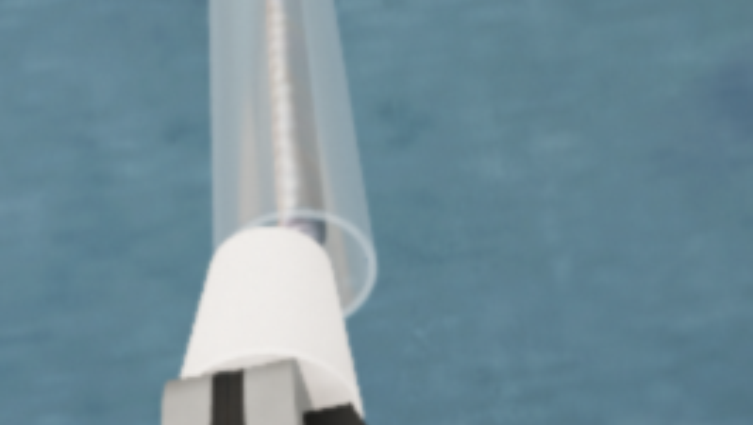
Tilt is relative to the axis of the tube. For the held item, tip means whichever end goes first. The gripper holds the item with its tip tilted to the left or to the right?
The tip is tilted to the right.

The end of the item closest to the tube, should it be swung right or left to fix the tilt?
It should be swung left.

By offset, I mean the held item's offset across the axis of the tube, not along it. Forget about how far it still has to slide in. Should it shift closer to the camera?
No

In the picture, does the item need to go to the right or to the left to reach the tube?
It needs to go to the right.

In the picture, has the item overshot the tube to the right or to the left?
It has overshot to the left.
